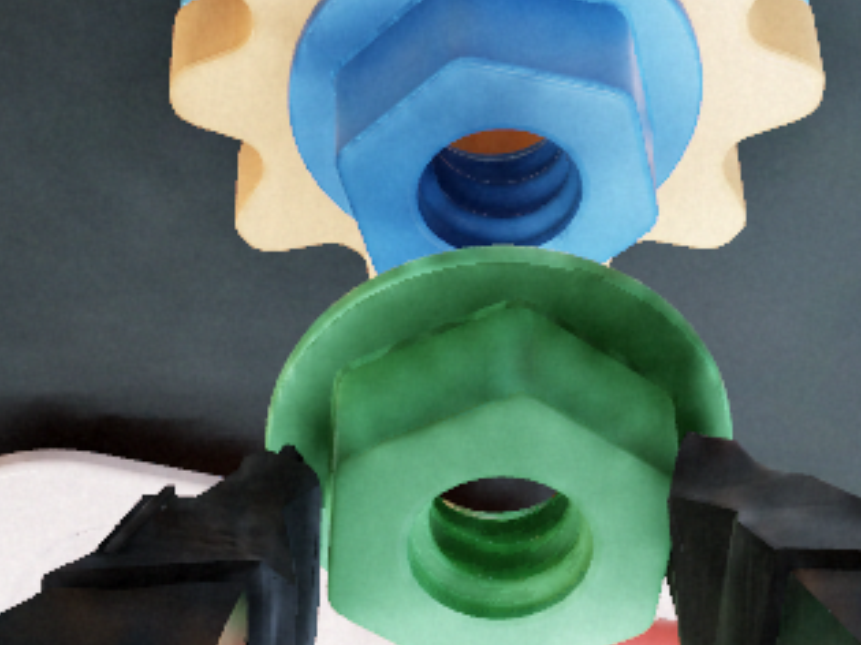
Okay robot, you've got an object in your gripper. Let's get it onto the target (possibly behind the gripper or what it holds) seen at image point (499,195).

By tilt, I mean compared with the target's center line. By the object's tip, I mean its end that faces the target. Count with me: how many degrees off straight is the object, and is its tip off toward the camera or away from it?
11 degrees, away from the camera.

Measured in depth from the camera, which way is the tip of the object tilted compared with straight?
Away from the camera

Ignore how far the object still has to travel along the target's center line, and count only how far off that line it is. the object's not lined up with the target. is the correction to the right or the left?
to the right

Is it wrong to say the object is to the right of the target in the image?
Yes

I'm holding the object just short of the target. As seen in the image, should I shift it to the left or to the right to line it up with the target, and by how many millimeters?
To the right, 0.9 mm

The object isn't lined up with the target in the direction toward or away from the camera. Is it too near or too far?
Too far
